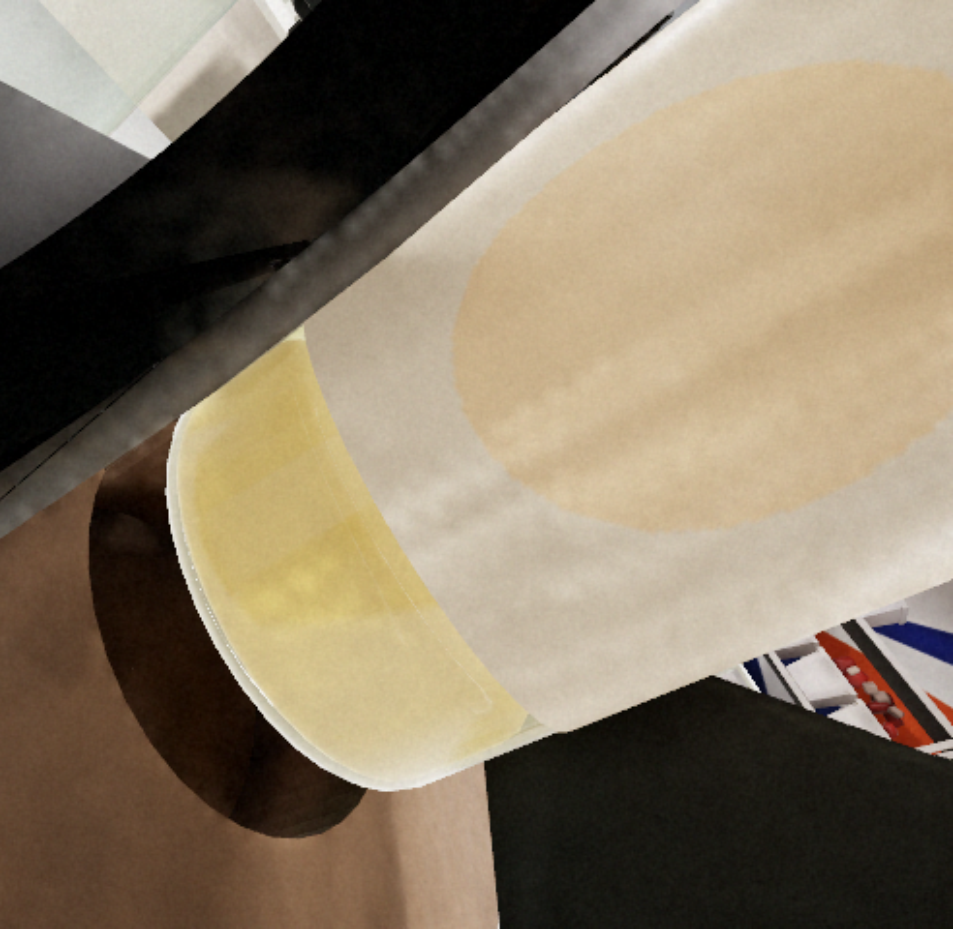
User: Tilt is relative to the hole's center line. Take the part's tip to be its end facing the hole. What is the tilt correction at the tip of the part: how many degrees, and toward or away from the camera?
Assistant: 2.8° away from the camera

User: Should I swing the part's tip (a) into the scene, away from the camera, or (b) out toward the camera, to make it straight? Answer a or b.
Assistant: a

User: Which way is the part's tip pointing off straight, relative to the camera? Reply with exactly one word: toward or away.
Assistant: toward

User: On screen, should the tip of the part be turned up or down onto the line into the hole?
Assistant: up

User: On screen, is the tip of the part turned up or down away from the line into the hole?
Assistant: down

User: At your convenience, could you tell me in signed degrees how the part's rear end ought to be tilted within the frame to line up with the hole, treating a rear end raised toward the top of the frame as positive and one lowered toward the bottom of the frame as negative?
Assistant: -2.5°
